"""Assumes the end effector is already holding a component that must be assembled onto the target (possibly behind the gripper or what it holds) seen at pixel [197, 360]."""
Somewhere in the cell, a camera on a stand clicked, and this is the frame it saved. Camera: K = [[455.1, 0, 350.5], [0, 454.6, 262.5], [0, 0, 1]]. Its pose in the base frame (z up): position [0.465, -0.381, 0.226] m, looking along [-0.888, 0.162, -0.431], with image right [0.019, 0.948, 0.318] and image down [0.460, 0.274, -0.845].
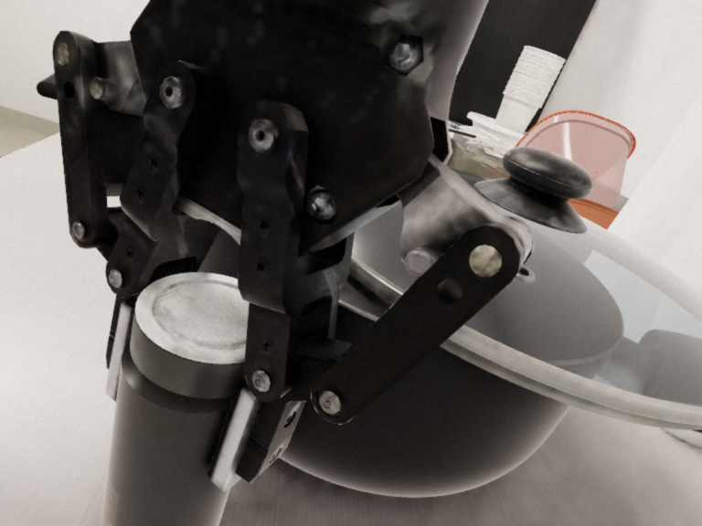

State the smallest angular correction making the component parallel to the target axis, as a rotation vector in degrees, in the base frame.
[0, 0, 0]

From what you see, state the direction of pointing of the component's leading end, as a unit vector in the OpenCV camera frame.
[-0.32, 0.84, 0.43]

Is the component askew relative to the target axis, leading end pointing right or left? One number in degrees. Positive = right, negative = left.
0.1

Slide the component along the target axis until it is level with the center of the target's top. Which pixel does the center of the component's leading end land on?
(203, 359)

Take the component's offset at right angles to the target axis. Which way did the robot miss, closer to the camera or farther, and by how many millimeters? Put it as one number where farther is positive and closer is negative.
+1 mm

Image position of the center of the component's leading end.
(207, 346)

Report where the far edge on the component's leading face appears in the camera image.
(216, 306)

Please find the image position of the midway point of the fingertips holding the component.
(184, 430)

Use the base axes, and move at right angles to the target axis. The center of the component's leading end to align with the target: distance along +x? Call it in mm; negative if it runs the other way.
1

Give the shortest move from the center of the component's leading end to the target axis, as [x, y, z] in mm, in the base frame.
[1.1, -1.6, 0.0]
